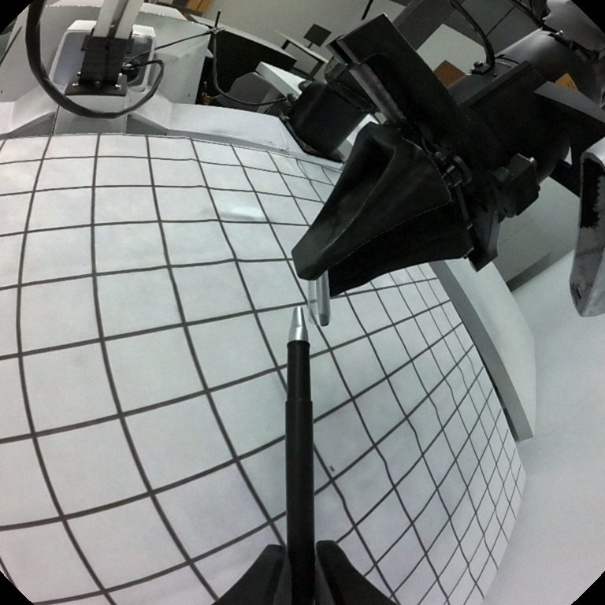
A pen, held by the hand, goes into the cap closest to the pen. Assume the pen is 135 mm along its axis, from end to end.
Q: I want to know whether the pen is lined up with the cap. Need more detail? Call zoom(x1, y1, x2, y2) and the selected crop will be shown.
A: zoom(220, 260, 330, 370)
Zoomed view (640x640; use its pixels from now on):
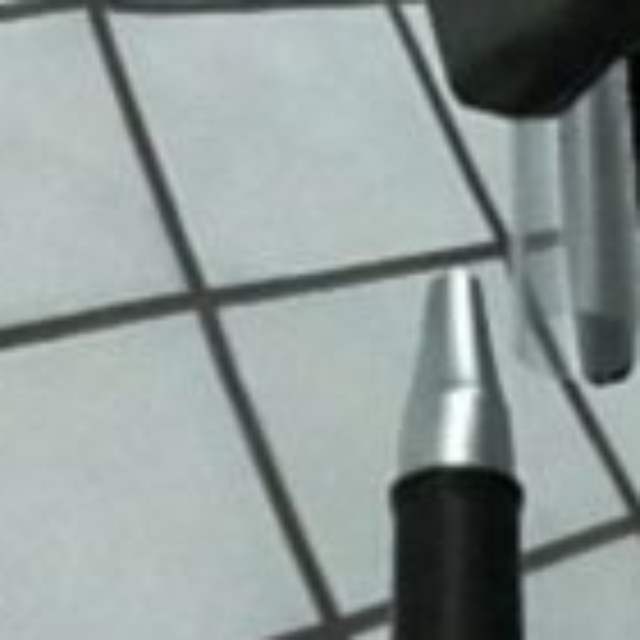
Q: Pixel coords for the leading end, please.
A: (454, 281)
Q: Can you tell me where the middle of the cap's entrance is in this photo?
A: (580, 347)
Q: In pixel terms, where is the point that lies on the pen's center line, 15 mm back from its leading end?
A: (456, 485)
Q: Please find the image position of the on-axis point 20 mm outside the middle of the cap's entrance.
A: (593, 603)
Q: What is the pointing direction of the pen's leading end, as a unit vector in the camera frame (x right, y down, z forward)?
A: [-0.01, -0.85, 0.53]
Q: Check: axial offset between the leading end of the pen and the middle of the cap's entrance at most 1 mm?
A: yes
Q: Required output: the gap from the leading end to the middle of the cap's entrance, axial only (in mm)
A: 0.4 mm
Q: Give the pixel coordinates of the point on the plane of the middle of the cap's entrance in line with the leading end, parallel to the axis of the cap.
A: (454, 276)
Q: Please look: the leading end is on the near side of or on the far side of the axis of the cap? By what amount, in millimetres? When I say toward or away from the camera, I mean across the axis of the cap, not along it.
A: near side, 9.7 mm
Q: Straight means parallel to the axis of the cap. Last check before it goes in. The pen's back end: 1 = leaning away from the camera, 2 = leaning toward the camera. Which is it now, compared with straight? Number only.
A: 1
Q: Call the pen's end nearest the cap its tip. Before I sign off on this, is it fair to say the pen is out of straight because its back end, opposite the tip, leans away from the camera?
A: Yes
